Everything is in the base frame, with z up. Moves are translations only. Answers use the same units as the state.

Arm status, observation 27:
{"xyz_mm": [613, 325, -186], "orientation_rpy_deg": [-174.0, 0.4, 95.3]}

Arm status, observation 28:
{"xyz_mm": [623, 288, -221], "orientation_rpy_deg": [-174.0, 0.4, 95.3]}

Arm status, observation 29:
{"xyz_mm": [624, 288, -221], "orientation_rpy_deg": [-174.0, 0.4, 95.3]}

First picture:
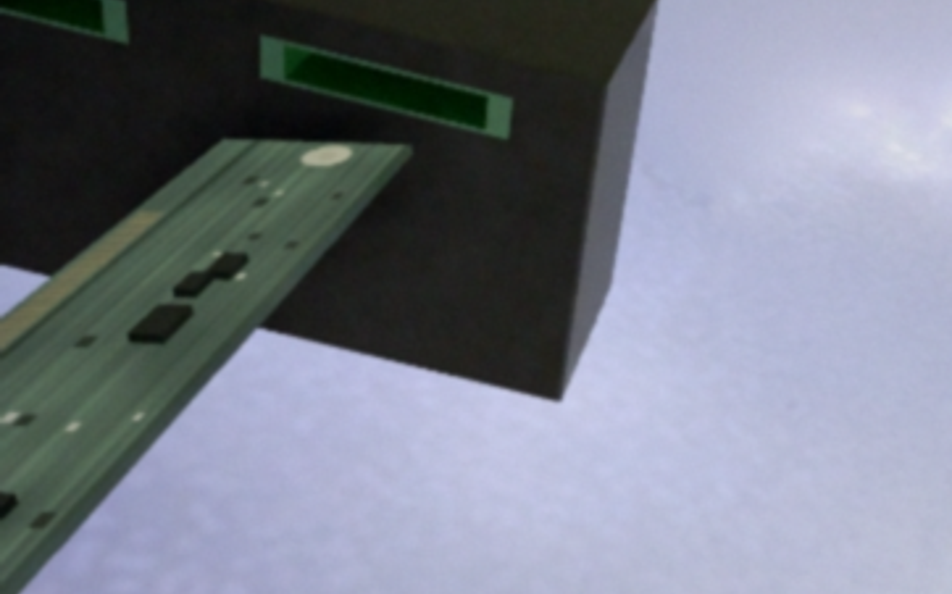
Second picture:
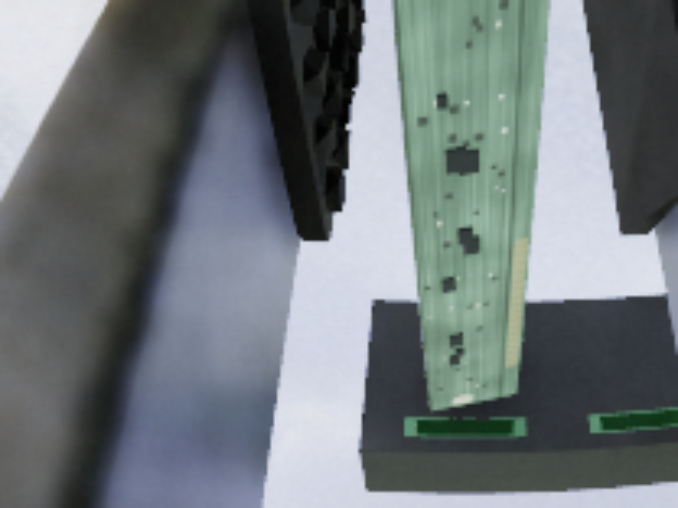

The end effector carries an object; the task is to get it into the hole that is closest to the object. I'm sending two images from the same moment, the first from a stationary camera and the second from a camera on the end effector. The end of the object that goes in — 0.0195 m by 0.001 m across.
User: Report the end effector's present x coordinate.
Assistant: 624

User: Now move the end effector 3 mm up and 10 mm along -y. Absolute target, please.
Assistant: [624, 278, -218]

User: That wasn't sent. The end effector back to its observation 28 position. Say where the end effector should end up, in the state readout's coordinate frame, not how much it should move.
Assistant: [623, 288, -221]
